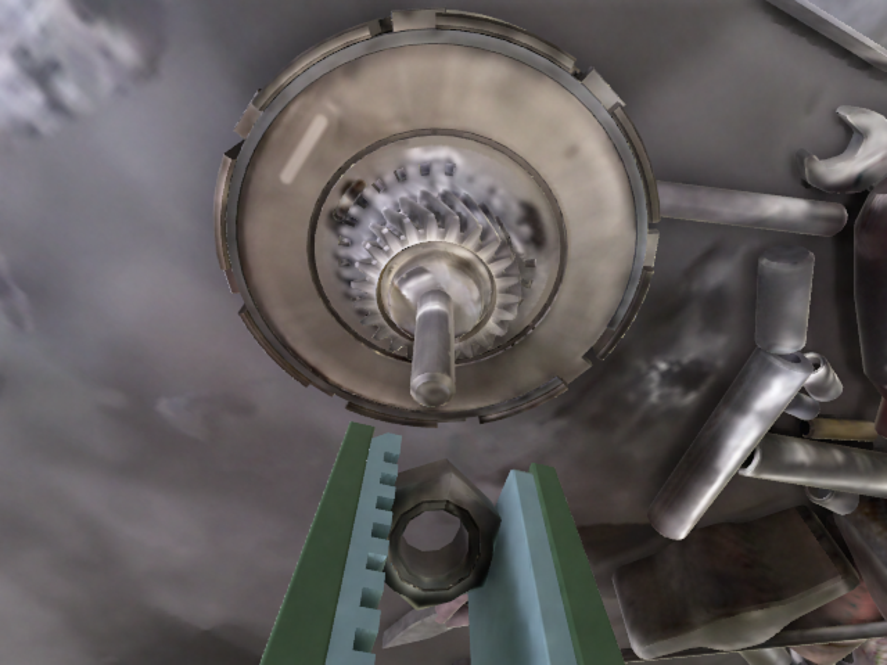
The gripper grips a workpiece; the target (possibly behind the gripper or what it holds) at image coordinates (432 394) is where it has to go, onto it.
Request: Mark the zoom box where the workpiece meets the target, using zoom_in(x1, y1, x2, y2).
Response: zoom_in(240, 270, 600, 630)
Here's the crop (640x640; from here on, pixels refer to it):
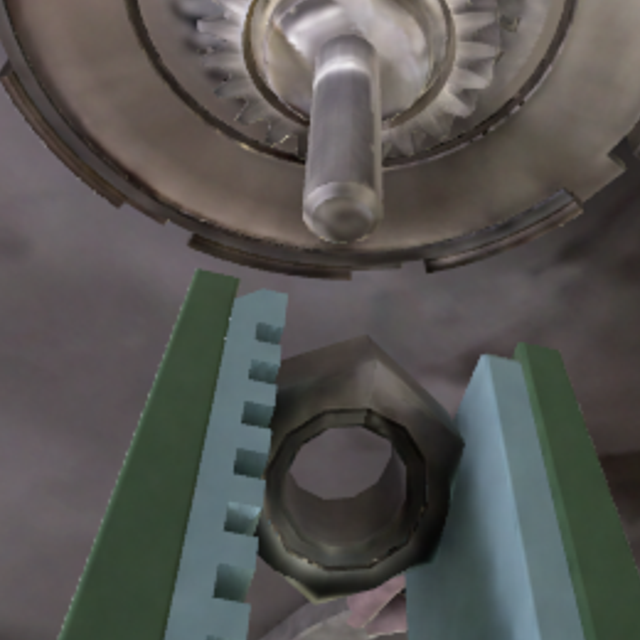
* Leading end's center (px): [337, 445]
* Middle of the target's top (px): [342, 220]
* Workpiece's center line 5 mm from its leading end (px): [343, 470]
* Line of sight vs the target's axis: 41°
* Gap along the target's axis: 29 mm
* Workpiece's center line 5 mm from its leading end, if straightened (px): [336, 499]
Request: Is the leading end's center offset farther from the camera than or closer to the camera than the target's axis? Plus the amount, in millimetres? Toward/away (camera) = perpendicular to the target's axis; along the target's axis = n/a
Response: 0 mm
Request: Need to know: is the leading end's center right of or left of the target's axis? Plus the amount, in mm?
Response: 0 mm
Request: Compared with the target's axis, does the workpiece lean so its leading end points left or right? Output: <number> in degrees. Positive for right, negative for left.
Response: -5
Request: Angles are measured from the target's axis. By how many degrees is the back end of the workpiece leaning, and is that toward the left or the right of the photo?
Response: 5°, toward the right.
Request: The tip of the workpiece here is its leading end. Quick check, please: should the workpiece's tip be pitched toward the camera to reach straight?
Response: Yes
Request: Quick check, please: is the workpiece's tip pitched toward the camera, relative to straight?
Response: No
